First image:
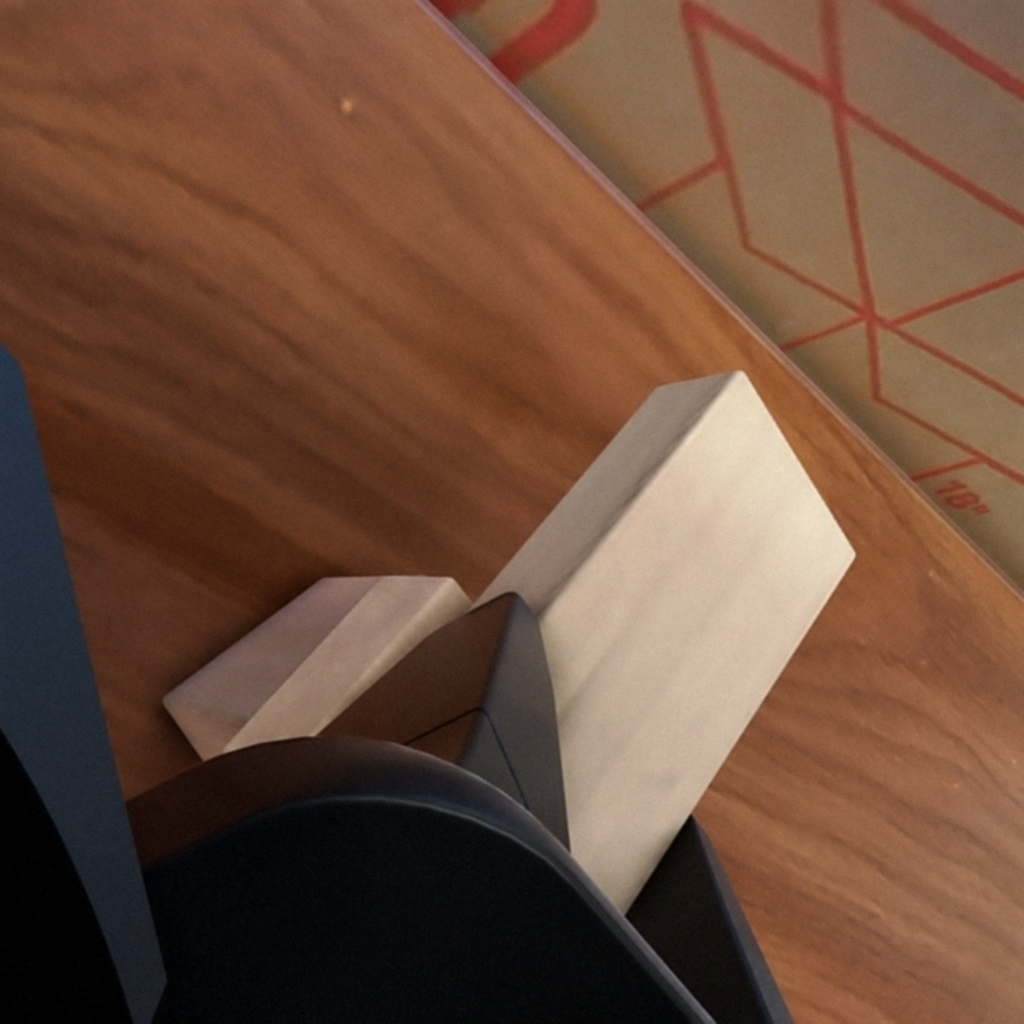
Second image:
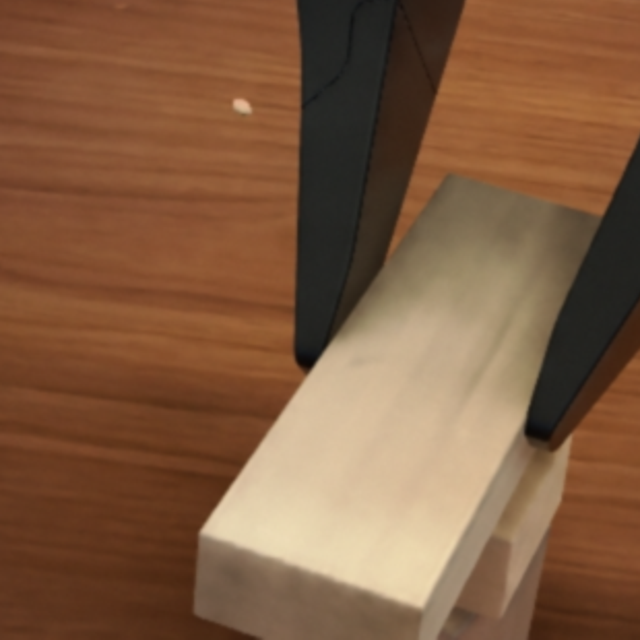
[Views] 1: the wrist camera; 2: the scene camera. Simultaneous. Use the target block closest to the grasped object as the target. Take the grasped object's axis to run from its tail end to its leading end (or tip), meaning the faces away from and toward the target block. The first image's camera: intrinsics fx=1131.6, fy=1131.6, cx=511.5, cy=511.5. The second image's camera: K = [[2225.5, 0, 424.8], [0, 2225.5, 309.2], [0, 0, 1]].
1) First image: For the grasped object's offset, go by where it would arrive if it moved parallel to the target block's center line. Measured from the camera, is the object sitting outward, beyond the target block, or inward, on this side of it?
Outward

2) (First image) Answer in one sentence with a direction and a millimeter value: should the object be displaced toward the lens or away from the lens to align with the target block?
It should be displaced 4.4 mm toward the lens.

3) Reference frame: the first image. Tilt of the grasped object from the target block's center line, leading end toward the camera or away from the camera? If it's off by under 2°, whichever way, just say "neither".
neither

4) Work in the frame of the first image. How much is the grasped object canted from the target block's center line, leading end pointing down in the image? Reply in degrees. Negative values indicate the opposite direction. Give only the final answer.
0

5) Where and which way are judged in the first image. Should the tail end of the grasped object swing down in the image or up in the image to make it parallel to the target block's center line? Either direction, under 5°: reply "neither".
neither

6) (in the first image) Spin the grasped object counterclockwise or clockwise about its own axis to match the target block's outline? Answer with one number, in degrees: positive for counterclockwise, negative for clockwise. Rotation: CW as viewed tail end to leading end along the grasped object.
-1

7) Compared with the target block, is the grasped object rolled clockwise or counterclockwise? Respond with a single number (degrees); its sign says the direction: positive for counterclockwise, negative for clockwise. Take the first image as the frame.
1
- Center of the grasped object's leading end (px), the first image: (509, 742)
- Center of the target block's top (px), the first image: (449, 760)
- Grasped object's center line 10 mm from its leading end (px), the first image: (566, 754)
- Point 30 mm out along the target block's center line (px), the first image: (634, 807)
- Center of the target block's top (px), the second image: (448, 448)
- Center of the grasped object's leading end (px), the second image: (424, 442)
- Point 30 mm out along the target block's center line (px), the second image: (473, 276)
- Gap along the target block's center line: 4.0 mm
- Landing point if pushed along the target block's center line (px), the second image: (421, 464)
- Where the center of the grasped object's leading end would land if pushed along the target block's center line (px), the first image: (488, 737)

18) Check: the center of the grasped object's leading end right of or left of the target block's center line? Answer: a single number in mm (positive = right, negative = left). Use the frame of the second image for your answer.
-3.4
